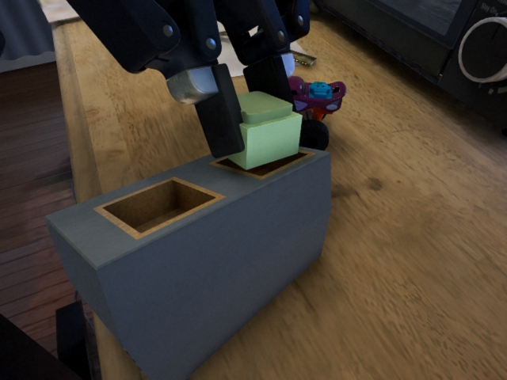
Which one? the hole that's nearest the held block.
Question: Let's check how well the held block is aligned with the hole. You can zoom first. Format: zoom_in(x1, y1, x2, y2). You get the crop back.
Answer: zoom_in(160, 20, 380, 240)
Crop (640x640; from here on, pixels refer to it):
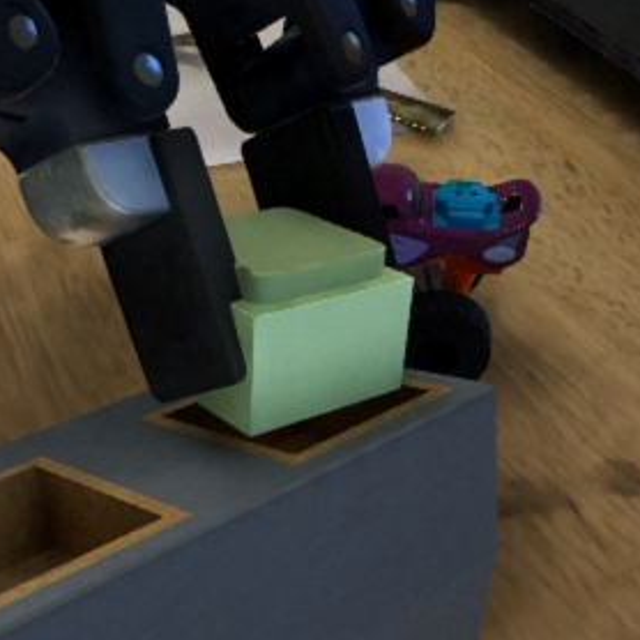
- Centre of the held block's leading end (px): (268, 376)
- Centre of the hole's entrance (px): (295, 403)
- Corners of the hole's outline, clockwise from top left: (160, 416), (295, 362), (431, 390), (294, 455)
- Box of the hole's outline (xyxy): [160, 362, 431, 455]
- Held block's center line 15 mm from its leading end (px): (272, 291)
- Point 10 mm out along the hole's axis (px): (289, 345)
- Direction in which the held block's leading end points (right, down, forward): [-0.05, 0.86, 0.52]
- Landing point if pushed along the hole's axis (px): (271, 400)
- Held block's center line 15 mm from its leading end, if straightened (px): (258, 288)
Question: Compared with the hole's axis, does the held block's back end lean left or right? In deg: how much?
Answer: 8 deg right
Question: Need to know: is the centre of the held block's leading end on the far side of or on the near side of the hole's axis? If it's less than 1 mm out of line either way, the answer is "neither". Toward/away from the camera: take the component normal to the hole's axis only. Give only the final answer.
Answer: Far side
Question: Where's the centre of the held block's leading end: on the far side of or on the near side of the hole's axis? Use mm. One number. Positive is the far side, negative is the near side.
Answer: 2.6
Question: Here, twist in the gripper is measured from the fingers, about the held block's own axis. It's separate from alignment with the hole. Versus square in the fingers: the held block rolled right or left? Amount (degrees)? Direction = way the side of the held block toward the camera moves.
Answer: 9 deg left
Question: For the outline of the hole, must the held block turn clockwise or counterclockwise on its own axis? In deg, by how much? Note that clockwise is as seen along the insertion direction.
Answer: 6 deg counterclockwise
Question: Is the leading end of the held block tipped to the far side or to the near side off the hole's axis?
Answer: Far side
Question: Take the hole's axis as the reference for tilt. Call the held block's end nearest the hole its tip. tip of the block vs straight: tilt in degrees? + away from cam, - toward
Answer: +7°
